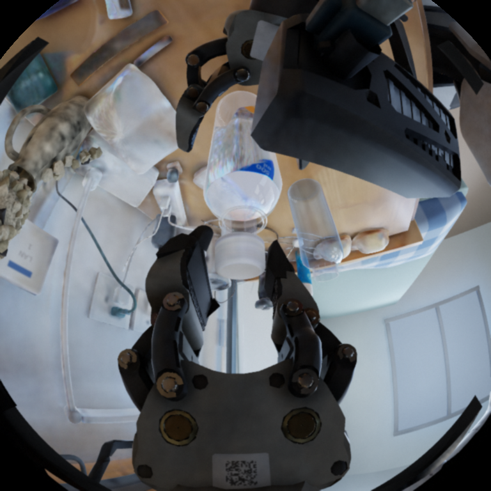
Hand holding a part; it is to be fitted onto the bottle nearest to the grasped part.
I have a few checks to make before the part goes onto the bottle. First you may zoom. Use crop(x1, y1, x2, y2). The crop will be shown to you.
crop(180, 180, 280, 280)
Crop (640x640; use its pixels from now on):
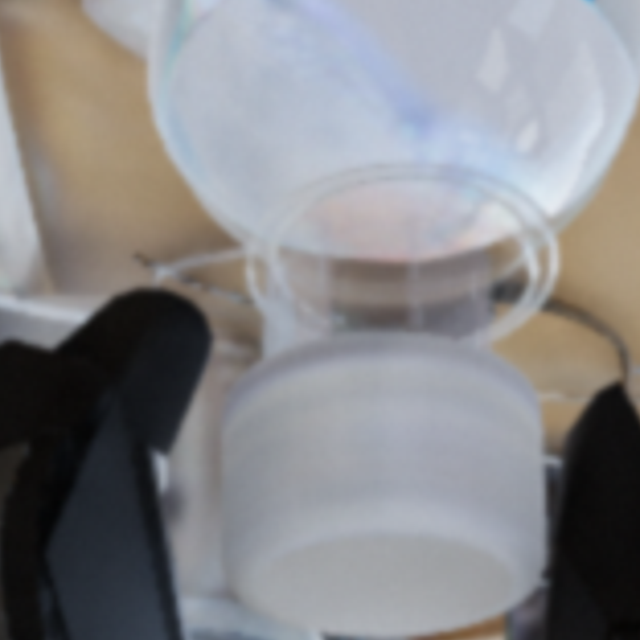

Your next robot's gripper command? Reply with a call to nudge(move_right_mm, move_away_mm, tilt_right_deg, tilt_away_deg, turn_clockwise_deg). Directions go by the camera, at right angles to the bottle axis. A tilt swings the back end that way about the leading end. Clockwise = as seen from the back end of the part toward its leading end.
nudge(0.0, 7.1, 0, -2, 0)
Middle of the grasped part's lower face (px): (381, 415)
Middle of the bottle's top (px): (381, 389)
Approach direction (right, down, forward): [-0.02, -0.86, 0.51]
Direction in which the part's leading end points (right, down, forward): [-0.03, -0.87, 0.49]
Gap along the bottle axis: 7.4 mm
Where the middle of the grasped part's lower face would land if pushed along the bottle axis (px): (381, 350)
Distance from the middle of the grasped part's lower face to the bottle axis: 7.1 mm
